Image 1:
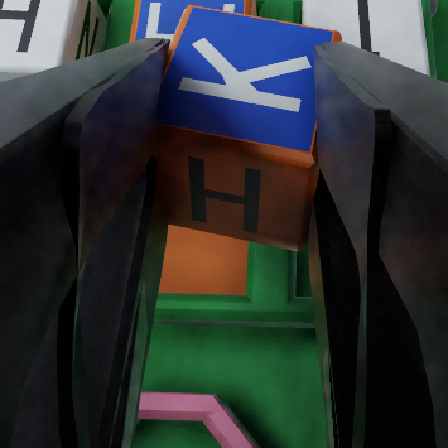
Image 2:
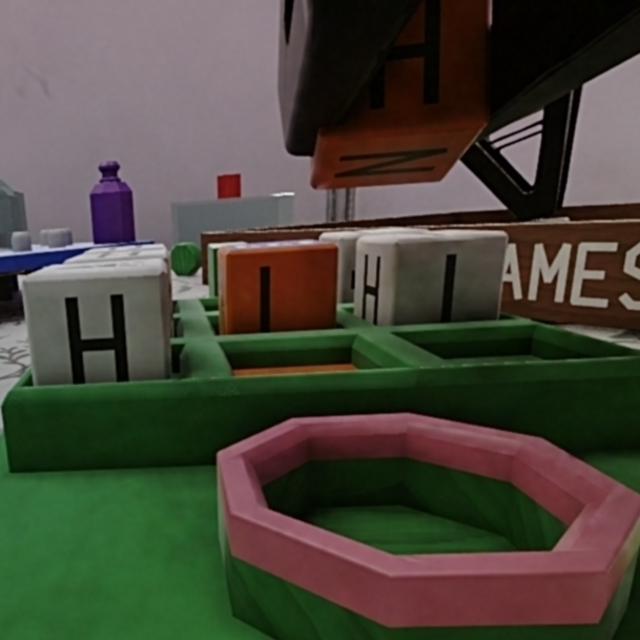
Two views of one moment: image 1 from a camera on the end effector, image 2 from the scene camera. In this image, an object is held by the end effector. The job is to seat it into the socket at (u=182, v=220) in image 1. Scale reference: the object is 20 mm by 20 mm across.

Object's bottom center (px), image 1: (243, 170)
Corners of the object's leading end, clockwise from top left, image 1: (191, 97), (328, 124), (305, 257), (146, 223)
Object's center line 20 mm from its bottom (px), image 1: (246, 72)
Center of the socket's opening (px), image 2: (302, 352)
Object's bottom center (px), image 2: (387, 163)
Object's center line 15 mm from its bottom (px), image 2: (389, 57)
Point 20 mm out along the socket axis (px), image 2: (304, 217)
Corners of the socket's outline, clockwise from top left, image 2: (218, 341), (356, 334), (411, 366), (234, 375)
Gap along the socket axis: 26.4 mm
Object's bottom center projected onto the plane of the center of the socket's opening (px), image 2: (377, 347)
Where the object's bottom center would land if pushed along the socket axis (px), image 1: (253, 215)

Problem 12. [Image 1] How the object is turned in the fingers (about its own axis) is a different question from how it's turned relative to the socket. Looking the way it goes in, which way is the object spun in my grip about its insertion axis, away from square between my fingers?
Clockwise

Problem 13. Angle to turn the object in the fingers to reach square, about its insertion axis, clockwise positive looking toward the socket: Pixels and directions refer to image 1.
-12°

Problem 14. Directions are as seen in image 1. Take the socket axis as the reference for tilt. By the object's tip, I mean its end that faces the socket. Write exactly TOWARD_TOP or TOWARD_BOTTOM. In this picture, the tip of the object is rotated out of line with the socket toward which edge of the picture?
TOWARD_BOTTOM

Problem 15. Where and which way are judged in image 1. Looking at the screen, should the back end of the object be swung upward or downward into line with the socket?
downward

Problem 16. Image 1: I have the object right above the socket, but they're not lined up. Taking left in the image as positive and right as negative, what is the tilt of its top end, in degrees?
-4°

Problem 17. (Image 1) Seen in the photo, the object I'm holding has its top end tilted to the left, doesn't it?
No

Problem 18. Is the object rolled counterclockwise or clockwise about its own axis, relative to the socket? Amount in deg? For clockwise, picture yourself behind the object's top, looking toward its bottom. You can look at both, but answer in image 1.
Clockwise, 10°

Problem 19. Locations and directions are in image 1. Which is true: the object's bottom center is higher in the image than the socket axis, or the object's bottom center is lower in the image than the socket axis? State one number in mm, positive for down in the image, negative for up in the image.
-0.8

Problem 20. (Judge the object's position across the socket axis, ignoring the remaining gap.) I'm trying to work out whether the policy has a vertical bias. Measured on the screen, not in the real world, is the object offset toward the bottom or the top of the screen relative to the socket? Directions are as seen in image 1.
Top
